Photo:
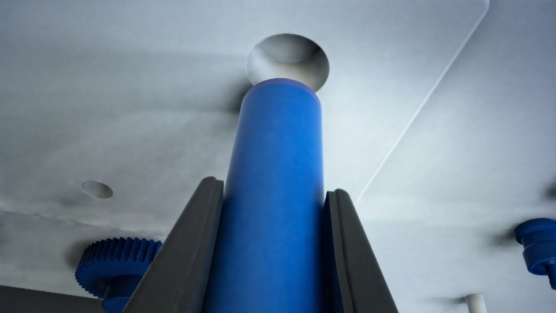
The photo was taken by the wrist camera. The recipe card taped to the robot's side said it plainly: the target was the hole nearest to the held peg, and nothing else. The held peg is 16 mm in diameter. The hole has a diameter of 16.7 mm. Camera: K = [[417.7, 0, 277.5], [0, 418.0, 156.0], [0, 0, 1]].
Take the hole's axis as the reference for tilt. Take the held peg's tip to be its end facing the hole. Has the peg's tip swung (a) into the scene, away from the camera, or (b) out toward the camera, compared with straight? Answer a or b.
a
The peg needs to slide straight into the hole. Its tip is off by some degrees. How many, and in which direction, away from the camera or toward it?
6 degrees, away from the camera.
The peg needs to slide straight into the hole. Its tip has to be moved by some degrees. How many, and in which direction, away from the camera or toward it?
6 degrees, toward the camera.
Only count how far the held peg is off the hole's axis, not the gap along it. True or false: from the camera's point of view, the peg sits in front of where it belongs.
False
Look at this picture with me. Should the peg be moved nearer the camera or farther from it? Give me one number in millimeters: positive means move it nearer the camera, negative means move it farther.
+3.9 mm
